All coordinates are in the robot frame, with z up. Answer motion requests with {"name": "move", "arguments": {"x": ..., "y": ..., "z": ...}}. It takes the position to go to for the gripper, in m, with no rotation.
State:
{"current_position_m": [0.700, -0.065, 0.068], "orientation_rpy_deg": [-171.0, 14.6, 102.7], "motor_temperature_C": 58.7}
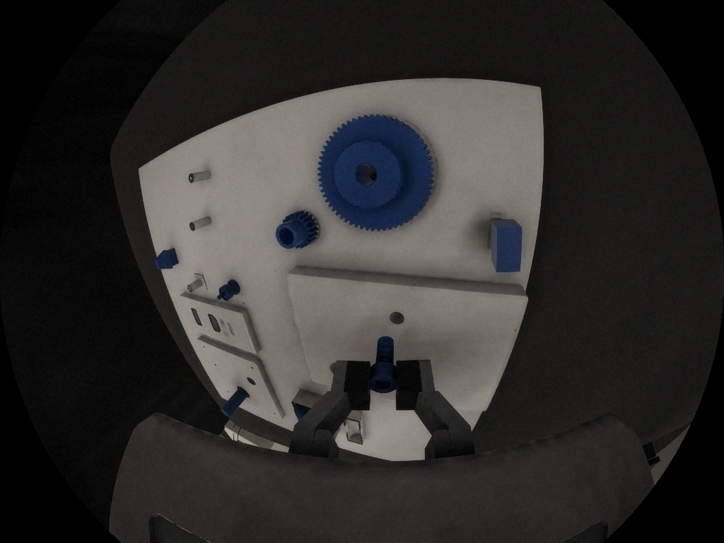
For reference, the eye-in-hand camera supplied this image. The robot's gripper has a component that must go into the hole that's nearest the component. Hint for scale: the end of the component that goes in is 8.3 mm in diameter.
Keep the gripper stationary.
{"name": "move", "arguments": {"x": 0.700, "y": -0.065, "z": 0.068}}
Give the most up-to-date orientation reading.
[-171.0, 14.6, 102.7]
